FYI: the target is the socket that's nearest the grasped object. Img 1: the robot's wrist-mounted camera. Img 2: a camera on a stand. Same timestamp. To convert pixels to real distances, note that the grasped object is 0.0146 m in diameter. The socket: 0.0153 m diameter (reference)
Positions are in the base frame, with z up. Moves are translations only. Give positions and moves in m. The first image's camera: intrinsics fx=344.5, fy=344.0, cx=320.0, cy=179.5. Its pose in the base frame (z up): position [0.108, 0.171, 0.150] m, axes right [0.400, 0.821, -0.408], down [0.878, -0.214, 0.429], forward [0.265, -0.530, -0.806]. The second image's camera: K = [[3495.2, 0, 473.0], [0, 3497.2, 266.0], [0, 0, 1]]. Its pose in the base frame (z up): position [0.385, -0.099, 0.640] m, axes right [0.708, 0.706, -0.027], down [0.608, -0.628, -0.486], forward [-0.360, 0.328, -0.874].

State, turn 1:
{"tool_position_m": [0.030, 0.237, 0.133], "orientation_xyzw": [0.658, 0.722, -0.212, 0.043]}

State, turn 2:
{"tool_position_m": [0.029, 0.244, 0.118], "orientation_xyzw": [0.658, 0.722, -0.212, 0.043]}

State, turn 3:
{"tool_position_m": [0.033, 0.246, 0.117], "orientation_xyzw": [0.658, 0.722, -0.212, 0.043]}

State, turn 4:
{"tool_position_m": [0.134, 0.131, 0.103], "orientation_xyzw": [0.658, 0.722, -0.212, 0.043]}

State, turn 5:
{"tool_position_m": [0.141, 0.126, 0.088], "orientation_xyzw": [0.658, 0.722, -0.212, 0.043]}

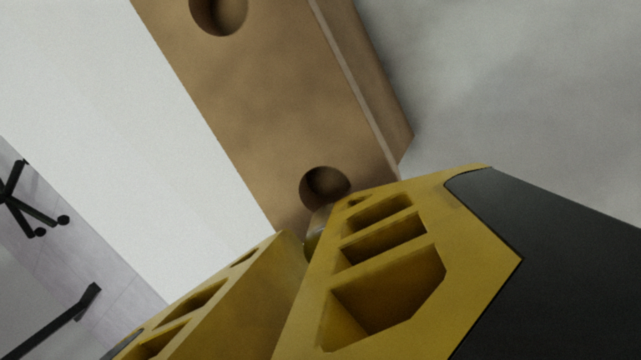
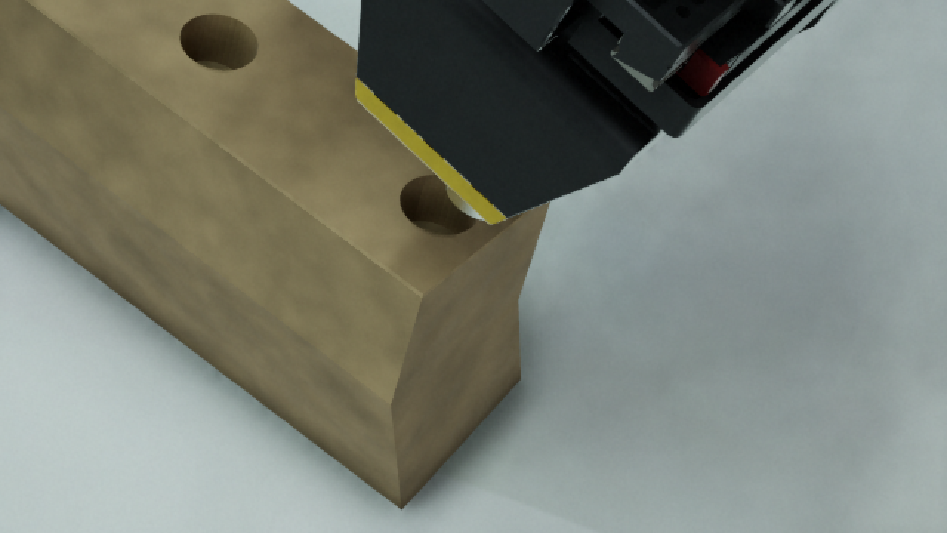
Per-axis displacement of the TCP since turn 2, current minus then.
[0.112, -0.118, -0.030]
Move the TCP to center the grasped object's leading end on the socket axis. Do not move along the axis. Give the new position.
[0.133, 0.125, 0.088]
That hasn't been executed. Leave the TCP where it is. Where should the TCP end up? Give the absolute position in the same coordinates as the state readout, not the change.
[0.141, 0.126, 0.088]
